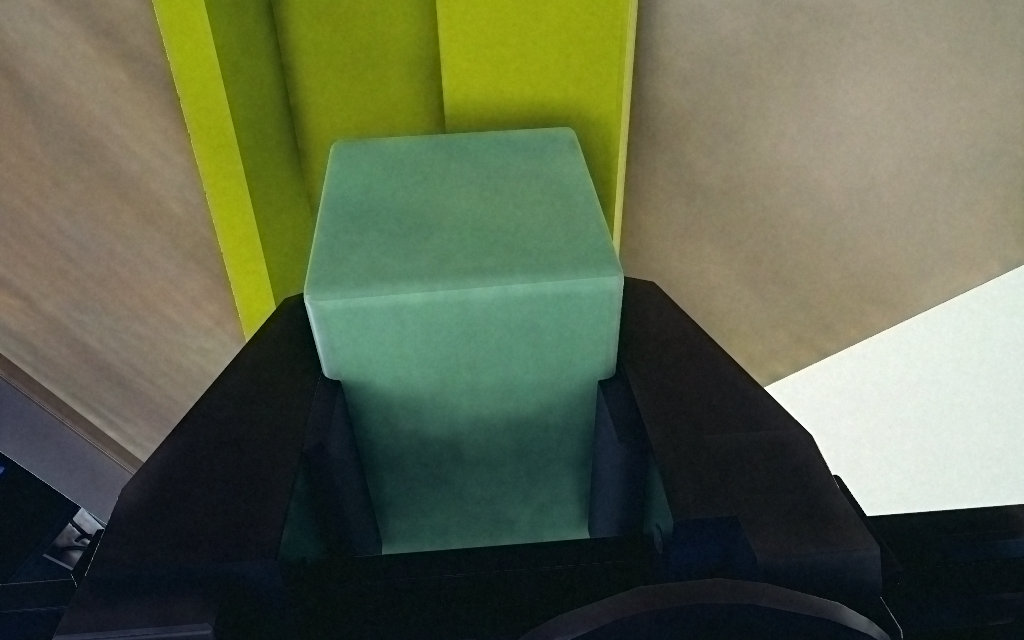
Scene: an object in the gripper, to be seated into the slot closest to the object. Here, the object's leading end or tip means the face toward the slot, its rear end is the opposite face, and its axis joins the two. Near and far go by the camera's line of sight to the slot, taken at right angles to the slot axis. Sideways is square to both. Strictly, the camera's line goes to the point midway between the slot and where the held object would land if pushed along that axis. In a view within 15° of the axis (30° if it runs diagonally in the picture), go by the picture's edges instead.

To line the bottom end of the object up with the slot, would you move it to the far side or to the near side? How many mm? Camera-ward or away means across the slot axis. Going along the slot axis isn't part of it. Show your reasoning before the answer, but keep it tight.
Leading end at [469, 328], slot at [349, 203]
Gap along the axis ≈ 9.7 mm
Pushed straight in, it lands at [484, 292]
Its miss has a component of 5.6 px to the far side
Scale that way ≈ 5.44 px/mm
Offset = 5.6 / 5.44 = 1.0 mm
So: near side, 1.0 mm

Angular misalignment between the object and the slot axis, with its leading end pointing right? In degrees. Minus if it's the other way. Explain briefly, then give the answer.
Leading end at [469, 328]
20 mm back along its center line: [475, 434]
If it were straight, that would be at [430, 421]
The difference has a component of 45.4 px right
At about 8.04 px/mm, that's 45.4 / 8.04 = 5.6 mm
Its rear end leans asin(5.6 / 20) = 16° that way, so its leading end points left
So: -16

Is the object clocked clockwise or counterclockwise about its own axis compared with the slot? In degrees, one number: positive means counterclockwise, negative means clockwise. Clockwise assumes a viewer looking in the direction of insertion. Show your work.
Across its leading end, its midline runs from [367, 335] to [569, 321]
Matched to the slot, that would run from [367, 335] to [569, 321]
So it's rolled about 0°
So: 0

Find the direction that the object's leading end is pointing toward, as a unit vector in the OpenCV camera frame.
[-0.08, -0.65, 0.76]

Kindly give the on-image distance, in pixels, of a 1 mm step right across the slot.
6.9

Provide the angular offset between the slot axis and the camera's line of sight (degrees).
35°

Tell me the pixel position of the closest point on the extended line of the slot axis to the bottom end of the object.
[323, 233]
